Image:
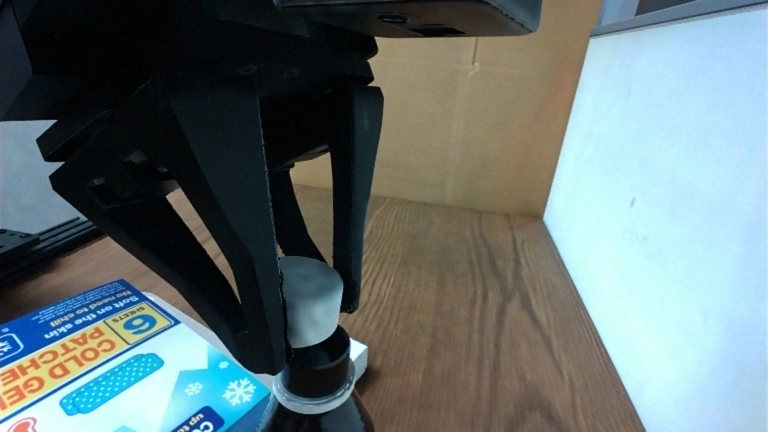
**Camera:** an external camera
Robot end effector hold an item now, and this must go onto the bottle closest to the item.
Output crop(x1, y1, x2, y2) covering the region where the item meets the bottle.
crop(150, 212, 370, 432)
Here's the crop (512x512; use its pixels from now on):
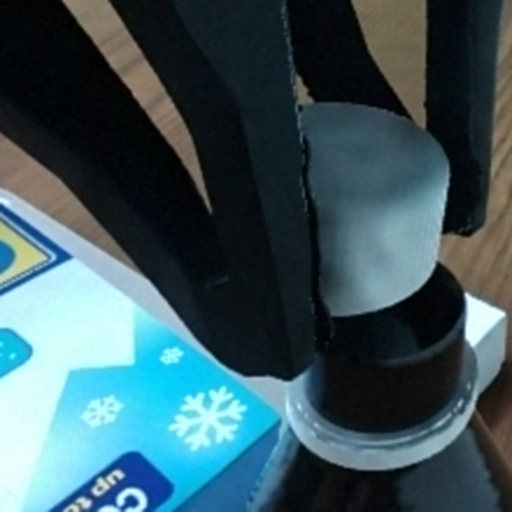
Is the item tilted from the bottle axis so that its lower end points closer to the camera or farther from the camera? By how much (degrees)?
Closer, 1.3 degrees
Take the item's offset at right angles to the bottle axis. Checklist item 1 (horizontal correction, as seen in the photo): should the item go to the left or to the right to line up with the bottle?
Right
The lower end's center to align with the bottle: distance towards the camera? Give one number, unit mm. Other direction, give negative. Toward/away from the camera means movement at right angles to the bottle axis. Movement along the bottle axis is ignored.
-1
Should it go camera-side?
No.
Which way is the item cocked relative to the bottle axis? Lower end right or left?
Left
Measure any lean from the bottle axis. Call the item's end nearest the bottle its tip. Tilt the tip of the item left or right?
Right
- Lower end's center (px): (331, 244)
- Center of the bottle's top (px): (384, 299)
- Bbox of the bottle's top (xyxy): [299, 246, 467, 361]
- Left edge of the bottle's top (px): (298, 304)
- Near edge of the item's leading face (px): (328, 317)
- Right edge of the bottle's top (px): (467, 294)
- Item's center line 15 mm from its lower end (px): (342, 153)
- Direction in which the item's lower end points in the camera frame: [-0.19, 0.92, 0.35]
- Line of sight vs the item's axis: 53.4 degrees
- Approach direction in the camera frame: [-0.08, 0.92, 0.39]
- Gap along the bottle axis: 12 mm
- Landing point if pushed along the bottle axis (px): (332, 309)
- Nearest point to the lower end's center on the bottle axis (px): (385, 235)
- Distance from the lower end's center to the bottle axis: 8 mm
